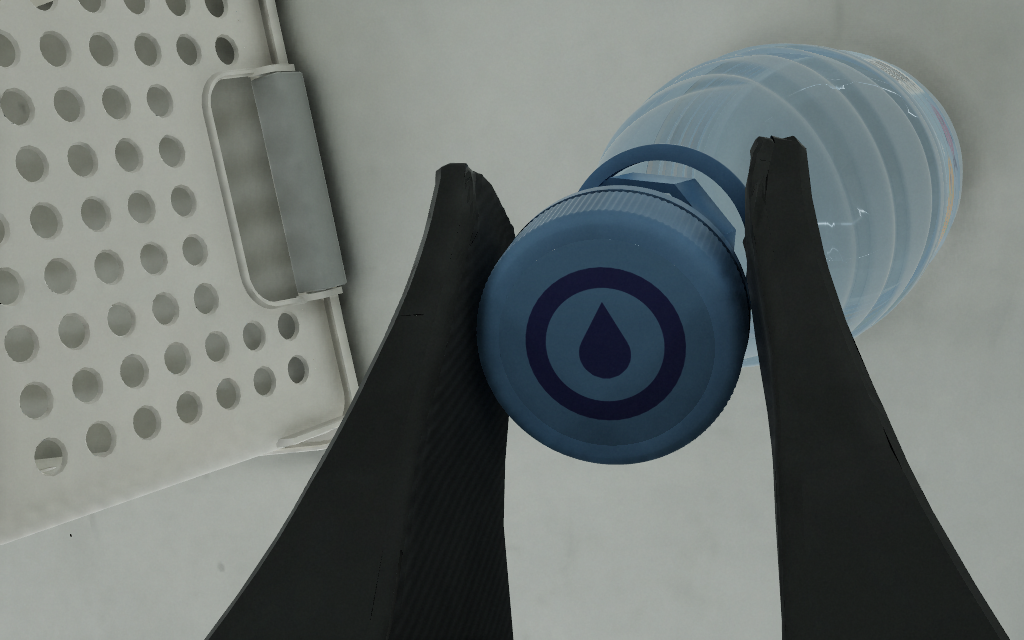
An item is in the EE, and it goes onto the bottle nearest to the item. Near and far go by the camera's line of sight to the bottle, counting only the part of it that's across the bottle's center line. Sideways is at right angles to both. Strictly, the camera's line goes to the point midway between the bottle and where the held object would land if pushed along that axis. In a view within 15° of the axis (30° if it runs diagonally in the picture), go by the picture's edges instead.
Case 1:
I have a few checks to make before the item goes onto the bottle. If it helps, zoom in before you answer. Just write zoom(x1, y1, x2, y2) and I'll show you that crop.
zoom(350, 30, 900, 580)
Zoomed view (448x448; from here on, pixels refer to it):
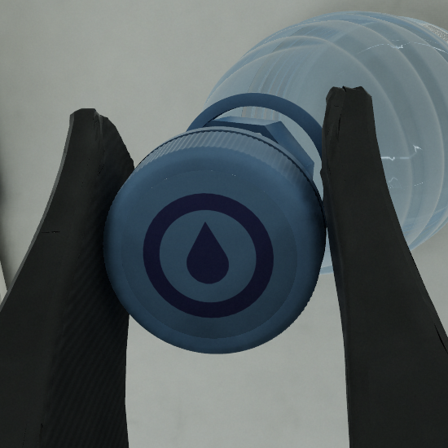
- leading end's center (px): (220, 228)
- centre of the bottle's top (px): (232, 188)
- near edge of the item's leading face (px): (314, 182)
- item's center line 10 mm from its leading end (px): (210, 249)
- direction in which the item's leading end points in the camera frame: [0.23, -0.30, 0.92]
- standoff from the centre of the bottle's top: 25.8 mm
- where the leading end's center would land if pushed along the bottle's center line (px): (272, 201)
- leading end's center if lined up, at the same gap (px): (174, 212)

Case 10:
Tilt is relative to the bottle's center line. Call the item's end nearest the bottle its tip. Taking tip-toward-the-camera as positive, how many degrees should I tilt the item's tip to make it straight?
9 degrees

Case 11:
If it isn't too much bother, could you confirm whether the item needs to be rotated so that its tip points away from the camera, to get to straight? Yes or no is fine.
No

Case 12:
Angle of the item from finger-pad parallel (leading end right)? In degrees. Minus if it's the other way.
+1

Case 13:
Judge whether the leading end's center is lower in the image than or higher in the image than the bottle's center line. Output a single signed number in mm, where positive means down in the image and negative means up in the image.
+5.2

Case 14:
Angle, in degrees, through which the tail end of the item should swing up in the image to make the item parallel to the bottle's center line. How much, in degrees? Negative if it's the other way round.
+11

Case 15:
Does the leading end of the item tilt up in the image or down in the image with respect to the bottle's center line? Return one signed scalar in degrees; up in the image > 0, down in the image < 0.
+11

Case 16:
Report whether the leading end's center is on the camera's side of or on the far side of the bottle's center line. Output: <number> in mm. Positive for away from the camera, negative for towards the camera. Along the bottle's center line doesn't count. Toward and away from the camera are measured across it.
-5.9

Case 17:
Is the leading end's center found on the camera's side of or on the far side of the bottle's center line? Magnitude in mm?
camera's side, 5.9 mm
